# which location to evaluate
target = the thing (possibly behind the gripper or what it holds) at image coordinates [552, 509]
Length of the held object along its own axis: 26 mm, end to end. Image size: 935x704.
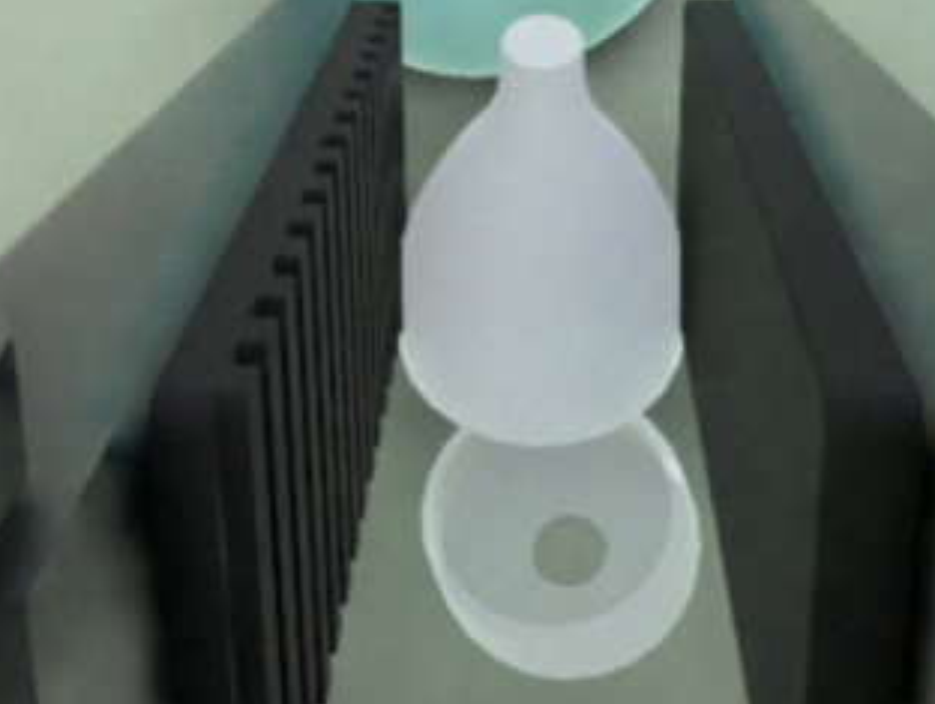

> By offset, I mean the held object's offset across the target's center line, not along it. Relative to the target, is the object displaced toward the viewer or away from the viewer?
Away from the viewer
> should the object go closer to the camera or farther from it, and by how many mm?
closer to the camera, 9.4 mm
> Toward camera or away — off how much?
9.4 mm away from the camera.
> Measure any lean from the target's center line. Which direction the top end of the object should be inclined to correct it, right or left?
It should be inclined to the left.
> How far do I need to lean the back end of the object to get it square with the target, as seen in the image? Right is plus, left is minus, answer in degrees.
-12°
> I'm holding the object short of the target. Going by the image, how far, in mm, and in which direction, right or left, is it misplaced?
3.3 mm, right
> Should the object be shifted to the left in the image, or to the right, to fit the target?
It should be shifted to the left.
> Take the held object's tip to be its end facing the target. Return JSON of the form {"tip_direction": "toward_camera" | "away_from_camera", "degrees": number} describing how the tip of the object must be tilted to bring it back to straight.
{"tip_direction": "away_from_camera", "degrees": 14}
